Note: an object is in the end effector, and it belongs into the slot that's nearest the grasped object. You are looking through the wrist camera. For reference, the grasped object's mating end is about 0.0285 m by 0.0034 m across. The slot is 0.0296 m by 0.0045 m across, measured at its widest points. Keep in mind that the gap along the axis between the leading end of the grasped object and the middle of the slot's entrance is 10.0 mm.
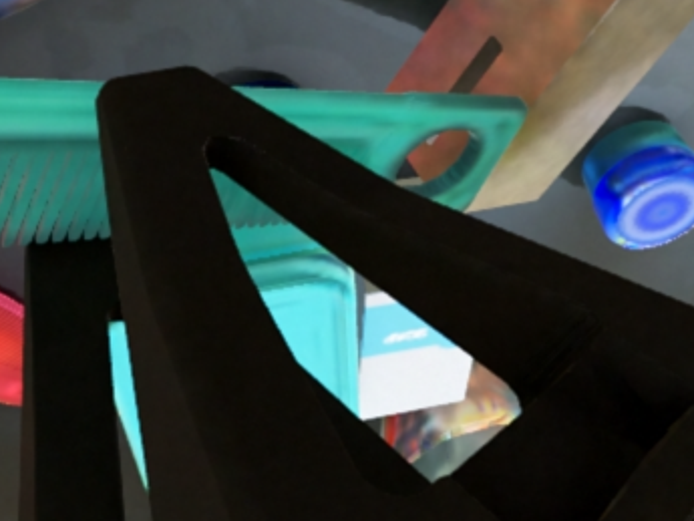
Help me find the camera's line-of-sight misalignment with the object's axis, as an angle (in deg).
45°

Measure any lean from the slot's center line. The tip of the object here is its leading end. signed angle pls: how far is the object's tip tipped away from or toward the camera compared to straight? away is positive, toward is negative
-6°

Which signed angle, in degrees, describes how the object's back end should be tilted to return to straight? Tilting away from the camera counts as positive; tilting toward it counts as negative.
-6°

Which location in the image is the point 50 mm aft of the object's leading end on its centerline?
[266, 163]

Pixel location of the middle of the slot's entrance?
[460, 91]

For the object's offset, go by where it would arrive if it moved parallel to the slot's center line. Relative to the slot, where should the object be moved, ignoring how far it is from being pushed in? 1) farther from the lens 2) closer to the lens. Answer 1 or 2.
1

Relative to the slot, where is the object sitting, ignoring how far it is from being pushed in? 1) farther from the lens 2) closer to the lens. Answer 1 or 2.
2

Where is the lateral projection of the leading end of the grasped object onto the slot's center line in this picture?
[428, 91]

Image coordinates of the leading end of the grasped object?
[494, 156]

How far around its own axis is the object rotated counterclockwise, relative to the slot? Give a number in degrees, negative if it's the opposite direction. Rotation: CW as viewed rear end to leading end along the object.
5

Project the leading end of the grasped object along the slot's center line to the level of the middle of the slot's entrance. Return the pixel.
[525, 153]

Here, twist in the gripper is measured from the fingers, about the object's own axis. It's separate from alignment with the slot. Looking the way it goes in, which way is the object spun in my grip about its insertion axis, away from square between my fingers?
Counterclockwise
